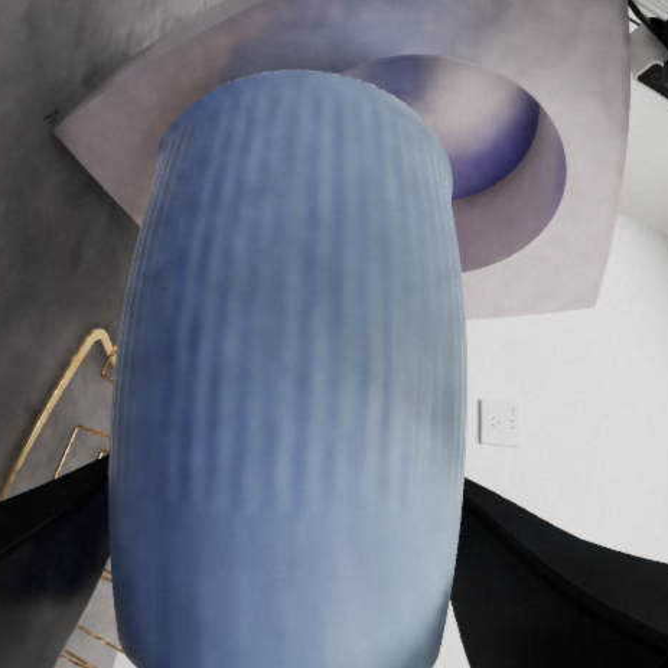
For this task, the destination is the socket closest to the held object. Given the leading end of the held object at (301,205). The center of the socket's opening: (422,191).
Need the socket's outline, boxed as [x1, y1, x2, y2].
[279, 54, 566, 274]

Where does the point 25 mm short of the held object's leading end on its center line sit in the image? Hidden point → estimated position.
(296,280)

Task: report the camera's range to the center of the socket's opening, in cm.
11.4 cm

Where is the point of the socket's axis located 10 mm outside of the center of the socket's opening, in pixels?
(420,217)

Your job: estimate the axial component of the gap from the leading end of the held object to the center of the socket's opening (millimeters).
11.1

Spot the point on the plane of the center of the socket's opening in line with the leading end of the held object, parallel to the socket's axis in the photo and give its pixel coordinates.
(310,178)

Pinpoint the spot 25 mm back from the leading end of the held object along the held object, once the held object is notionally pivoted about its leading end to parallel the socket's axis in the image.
(276,278)

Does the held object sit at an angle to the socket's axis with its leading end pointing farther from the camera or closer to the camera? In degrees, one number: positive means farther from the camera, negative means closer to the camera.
0.9

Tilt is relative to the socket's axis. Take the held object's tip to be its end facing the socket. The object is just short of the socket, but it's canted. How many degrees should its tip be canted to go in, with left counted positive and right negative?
-11.7°

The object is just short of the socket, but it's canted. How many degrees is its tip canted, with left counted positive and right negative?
+11.7°

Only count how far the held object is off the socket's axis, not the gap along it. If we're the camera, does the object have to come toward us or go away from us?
toward us

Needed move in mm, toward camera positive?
3.8 mm

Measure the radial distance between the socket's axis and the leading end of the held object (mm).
33.6
